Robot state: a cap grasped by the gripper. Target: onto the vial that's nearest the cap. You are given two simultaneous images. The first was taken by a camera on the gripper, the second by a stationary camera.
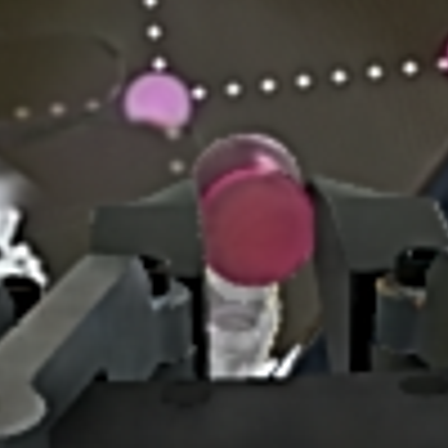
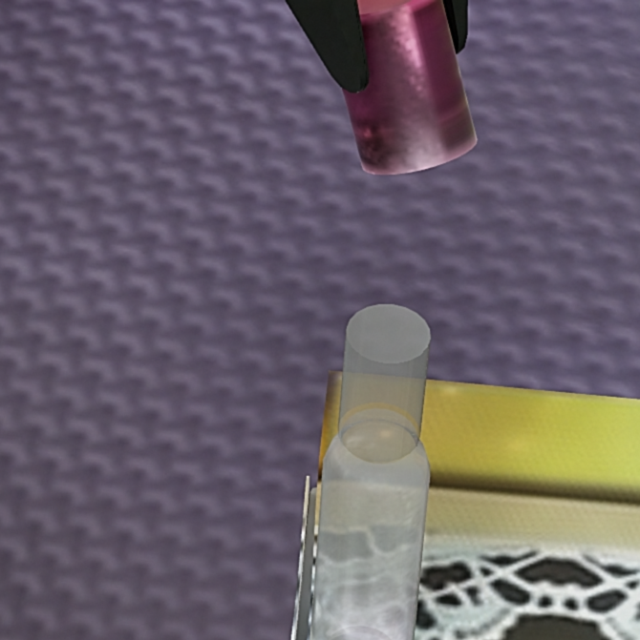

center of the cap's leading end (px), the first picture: (245, 190)
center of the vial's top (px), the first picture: (243, 266)
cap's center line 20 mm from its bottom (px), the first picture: (254, 222)
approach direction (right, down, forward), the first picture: [0.00, 0.45, 0.89]
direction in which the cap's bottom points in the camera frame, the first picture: [0.00, -0.09, 1.00]
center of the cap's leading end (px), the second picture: (419, 154)
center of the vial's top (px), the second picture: (388, 333)
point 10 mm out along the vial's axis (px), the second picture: (393, 285)
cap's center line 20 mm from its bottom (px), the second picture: (386, 21)
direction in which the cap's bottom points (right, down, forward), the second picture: [0.24, 0.92, 0.31]
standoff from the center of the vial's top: 36 mm
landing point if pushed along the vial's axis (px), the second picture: (402, 332)
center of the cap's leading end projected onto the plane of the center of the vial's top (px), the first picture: (232, 261)

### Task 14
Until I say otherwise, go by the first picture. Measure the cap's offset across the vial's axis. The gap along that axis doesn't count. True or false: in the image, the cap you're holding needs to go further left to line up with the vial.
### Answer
False

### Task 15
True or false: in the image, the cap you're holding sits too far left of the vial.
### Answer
True

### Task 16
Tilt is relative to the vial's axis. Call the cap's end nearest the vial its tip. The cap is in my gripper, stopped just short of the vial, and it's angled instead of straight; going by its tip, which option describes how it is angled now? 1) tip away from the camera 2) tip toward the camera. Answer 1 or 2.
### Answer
1

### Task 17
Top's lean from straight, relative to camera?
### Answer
31° toward the camera.

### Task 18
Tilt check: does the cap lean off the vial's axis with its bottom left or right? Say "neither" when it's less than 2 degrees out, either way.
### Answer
left

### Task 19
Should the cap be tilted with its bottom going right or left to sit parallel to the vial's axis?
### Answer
right
